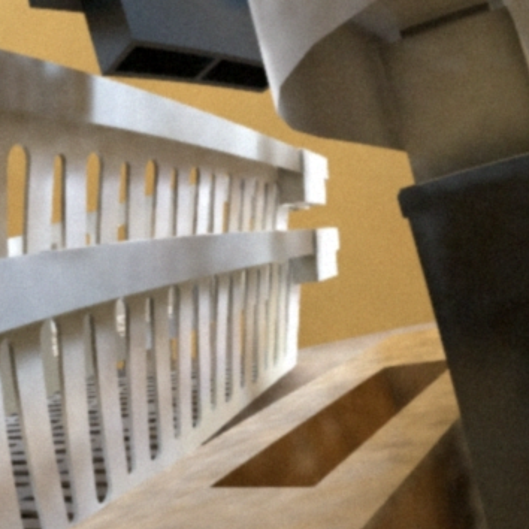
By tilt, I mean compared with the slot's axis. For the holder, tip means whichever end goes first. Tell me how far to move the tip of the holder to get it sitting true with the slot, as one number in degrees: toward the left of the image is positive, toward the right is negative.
8°
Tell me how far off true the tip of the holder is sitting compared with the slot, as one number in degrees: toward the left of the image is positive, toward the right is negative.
-8°
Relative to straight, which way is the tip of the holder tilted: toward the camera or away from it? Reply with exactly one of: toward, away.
toward
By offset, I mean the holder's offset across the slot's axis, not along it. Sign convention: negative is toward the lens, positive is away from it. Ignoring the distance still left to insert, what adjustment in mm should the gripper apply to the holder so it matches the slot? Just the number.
-9.3
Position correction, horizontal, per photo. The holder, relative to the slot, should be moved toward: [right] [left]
Right
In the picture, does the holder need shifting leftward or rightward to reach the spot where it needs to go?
It needs shifting rightward.
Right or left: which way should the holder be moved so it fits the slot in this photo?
right
